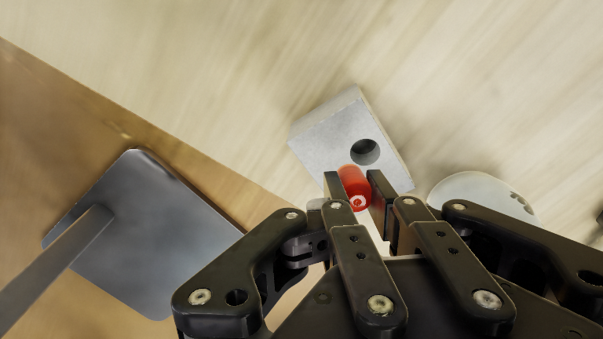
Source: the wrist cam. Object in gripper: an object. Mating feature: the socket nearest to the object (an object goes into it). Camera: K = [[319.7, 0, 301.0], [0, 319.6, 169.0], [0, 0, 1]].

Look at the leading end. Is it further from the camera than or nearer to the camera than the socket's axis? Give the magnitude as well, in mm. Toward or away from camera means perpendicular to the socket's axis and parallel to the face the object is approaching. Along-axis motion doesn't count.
1 mm further

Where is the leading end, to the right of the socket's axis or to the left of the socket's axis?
left

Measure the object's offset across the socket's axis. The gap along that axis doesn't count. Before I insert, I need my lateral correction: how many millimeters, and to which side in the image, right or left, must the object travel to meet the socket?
12 mm, right

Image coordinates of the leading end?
(348, 175)

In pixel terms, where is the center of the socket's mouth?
(365, 152)

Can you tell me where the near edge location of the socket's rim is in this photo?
(363, 138)

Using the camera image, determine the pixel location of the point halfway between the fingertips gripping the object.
(351, 187)

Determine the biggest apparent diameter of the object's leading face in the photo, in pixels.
27

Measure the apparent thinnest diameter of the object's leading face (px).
23

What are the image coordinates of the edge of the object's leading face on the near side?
(346, 163)

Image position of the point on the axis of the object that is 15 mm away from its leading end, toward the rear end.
(352, 188)

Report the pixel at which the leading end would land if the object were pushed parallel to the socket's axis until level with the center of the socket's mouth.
(346, 156)
